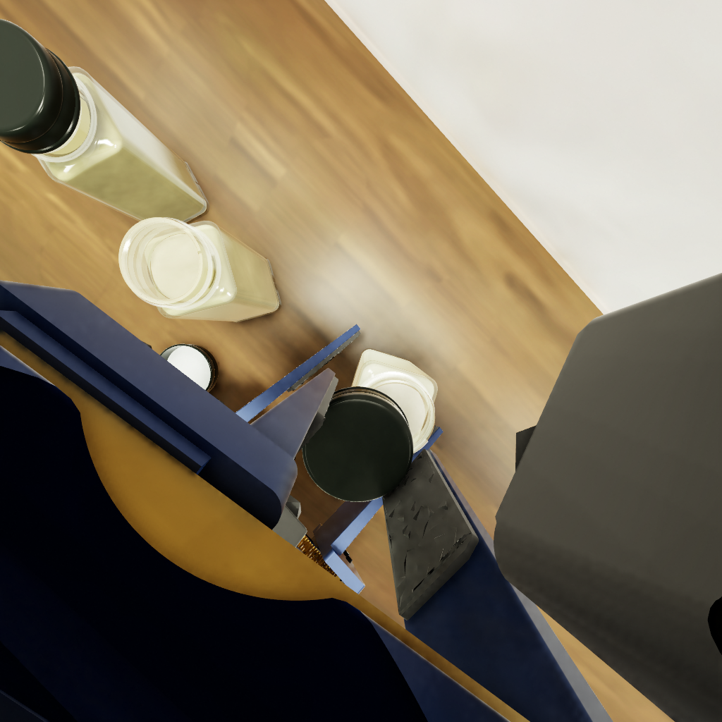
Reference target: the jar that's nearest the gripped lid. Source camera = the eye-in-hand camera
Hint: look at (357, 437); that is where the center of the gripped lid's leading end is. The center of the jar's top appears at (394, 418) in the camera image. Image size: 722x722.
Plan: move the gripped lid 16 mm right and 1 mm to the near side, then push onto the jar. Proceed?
Yes. It's already straight, so go ahead.
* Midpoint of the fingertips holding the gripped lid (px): (360, 439)
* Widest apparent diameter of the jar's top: 82 px
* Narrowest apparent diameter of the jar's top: 79 px
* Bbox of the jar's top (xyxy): [354, 378, 435, 457]
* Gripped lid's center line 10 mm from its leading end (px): (357, 447)
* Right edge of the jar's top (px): (435, 413)
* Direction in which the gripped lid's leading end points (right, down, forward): [-0.01, -0.11, 0.99]
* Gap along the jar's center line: 14 mm
